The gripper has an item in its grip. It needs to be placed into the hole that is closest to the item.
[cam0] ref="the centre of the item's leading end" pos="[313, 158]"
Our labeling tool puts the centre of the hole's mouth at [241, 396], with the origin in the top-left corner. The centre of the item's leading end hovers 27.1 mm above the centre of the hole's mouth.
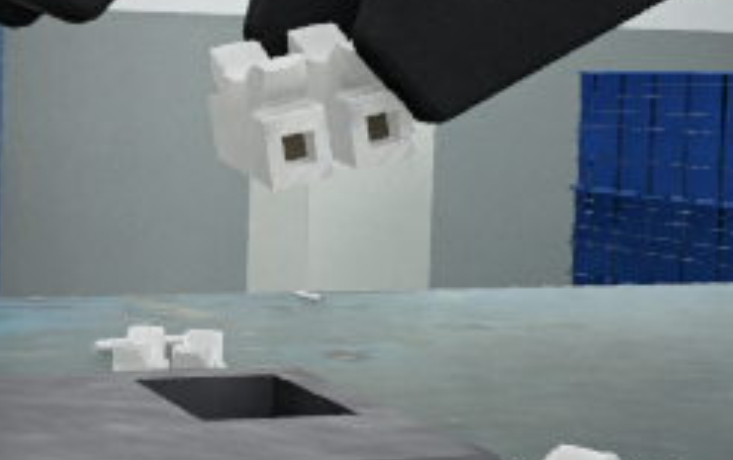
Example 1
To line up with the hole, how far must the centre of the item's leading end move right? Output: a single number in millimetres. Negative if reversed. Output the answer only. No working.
-7.3
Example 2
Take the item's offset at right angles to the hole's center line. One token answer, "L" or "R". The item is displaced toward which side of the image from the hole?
R
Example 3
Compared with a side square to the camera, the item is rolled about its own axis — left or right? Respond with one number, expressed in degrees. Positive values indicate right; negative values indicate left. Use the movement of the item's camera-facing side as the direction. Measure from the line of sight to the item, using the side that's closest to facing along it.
19.7
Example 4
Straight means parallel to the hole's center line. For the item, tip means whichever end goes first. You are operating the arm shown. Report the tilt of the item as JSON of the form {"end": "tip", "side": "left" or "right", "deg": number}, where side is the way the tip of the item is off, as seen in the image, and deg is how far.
{"end": "tip", "side": "right", "deg": 10.7}
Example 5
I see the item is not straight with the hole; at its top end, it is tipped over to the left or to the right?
It is tipped to the left.
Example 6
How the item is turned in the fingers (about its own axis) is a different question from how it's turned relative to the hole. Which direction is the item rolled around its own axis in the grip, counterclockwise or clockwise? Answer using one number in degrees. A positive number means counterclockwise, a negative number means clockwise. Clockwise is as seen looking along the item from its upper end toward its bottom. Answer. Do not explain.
-15.1
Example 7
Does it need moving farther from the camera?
No.
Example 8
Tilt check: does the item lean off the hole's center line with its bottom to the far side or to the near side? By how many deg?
far side, 11.3 deg
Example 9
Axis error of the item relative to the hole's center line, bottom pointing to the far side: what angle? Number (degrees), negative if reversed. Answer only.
11.3
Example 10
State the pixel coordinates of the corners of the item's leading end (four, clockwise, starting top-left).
[217, 160], [348, 129], [419, 156], [273, 192]
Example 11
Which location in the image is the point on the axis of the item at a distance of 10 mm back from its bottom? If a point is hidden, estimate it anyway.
[299, 74]
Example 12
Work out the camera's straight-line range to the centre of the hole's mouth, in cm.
16.7 cm
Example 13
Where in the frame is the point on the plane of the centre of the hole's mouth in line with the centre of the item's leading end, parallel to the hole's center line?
[305, 391]
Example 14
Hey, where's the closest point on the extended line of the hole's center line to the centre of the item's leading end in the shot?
[248, 159]
